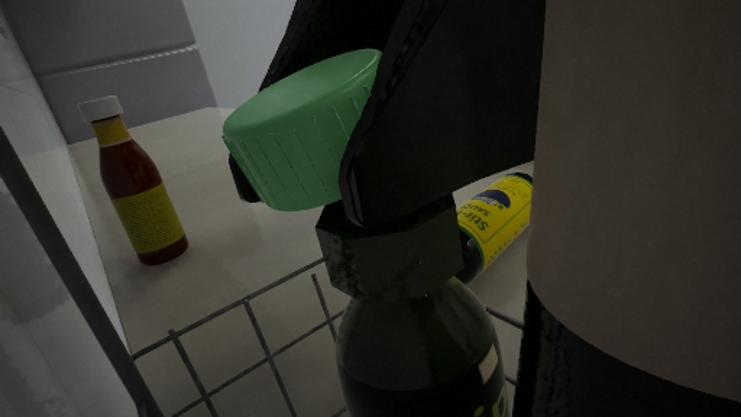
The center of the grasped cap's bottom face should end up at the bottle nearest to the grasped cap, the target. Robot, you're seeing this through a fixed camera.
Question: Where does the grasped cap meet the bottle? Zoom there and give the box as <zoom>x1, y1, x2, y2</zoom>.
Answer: <zoom>210, 0, 540, 330</zoom>
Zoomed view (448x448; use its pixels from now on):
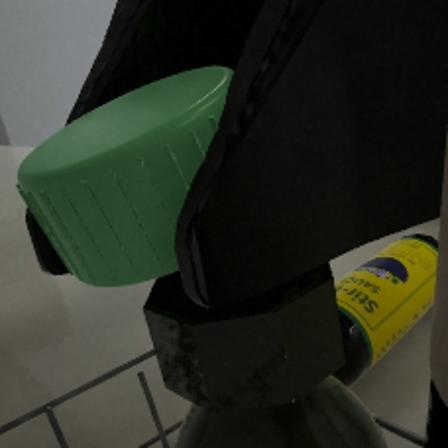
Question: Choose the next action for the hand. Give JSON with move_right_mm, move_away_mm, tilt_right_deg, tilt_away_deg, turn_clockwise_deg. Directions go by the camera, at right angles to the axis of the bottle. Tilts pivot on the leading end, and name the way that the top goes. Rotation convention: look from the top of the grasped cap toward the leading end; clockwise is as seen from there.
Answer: {"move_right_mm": 7.9, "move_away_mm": -6.1, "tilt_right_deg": 12, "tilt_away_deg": 7, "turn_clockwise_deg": 0}
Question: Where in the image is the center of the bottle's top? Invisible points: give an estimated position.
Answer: (236, 276)
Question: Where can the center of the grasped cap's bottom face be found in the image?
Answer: (173, 219)
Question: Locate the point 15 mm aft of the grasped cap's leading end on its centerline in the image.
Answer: (131, 134)
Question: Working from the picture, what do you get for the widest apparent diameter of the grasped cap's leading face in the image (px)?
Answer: 229 px
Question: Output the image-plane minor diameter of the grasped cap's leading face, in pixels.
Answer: 86 px
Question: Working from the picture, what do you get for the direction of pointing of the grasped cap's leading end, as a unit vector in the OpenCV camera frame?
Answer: [0.38, 0.79, 0.49]
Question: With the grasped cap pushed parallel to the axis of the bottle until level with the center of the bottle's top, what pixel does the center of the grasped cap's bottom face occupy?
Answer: (186, 274)
